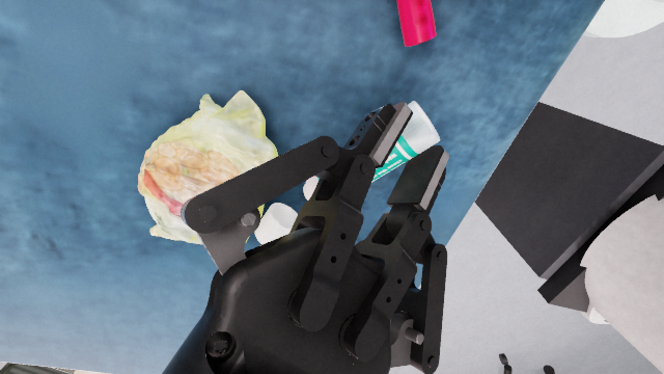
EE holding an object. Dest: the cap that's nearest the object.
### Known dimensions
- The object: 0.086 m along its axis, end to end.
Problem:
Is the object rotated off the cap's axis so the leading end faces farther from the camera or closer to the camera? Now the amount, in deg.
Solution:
farther, 7 degrees
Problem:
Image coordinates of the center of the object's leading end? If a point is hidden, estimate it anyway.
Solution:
x=313, y=195
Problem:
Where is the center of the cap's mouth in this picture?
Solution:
x=286, y=215
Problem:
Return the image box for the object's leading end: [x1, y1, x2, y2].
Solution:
[302, 183, 322, 208]
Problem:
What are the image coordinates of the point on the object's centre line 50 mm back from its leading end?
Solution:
x=372, y=156
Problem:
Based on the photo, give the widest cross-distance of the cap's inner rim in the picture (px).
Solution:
31 px
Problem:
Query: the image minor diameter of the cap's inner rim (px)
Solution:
17 px
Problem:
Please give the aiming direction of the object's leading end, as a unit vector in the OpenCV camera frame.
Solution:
[-0.74, 0.48, 0.47]
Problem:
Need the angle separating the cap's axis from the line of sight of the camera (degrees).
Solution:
57 degrees
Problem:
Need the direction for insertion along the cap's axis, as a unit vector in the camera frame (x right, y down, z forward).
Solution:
[-0.59, 0.71, 0.39]
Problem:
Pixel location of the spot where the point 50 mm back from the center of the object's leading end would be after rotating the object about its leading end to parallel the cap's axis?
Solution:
x=359, y=137
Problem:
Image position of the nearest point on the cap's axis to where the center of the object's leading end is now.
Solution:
x=307, y=188
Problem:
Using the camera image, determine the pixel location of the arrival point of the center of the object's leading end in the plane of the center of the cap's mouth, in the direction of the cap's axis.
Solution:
x=291, y=223
